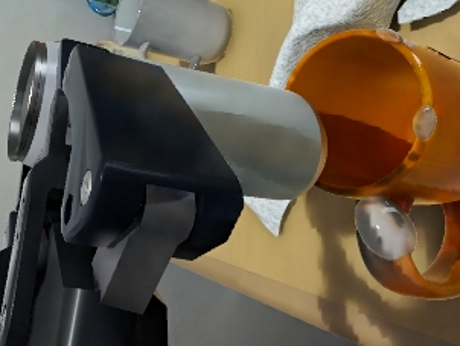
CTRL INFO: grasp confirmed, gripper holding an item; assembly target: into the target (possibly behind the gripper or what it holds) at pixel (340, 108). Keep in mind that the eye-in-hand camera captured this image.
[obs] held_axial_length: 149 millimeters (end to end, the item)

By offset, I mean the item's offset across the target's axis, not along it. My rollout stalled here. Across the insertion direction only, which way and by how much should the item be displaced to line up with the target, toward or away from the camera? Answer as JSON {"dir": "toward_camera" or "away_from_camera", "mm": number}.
{"dir": "toward_camera", "mm": 15}
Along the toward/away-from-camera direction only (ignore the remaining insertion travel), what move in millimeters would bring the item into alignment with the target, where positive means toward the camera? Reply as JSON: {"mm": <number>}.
{"mm": 15}
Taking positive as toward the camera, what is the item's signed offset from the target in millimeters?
-15 mm
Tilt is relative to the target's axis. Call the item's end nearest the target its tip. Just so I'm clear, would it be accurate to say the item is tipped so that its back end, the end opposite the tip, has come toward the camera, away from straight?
Yes
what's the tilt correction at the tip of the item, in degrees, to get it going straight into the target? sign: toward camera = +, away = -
+2°
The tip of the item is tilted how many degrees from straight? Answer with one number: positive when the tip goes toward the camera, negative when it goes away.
-2°
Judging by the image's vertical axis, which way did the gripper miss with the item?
Down
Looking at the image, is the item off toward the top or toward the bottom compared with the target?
It's off toward the bottom of the image.
